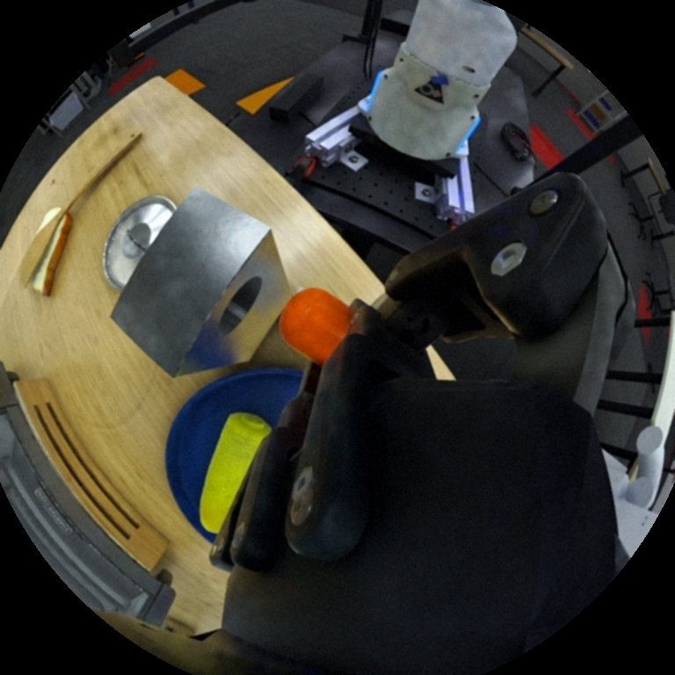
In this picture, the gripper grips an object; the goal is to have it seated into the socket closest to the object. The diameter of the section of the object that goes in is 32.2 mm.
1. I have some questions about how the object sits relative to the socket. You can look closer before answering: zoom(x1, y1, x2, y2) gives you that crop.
zoom(190, 160, 390, 360)
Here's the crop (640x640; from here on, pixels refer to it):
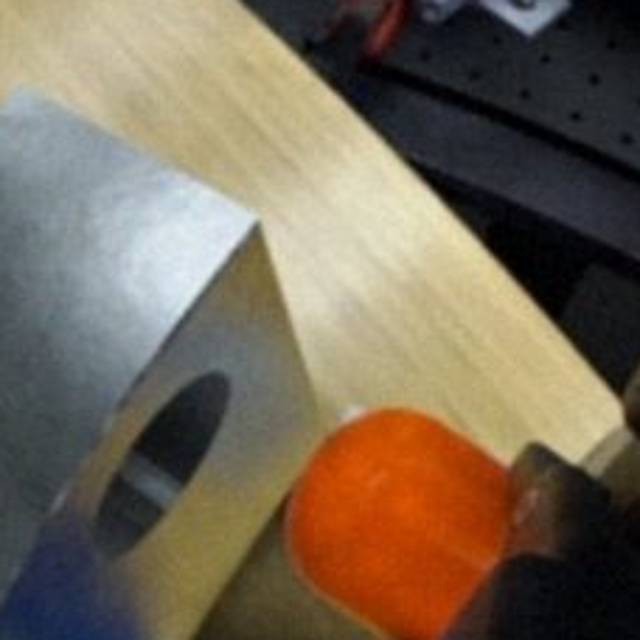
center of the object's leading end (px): (310, 461)
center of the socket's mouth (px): (162, 468)
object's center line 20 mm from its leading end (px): (418, 534)
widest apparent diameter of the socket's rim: 226 px
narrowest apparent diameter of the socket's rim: 69 px
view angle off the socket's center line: 72°
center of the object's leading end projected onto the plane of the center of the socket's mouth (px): (206, 392)
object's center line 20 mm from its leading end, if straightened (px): (418, 533)
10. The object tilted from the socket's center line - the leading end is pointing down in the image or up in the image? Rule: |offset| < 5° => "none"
none
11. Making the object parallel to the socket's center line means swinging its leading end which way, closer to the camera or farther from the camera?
farther
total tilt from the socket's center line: 2°
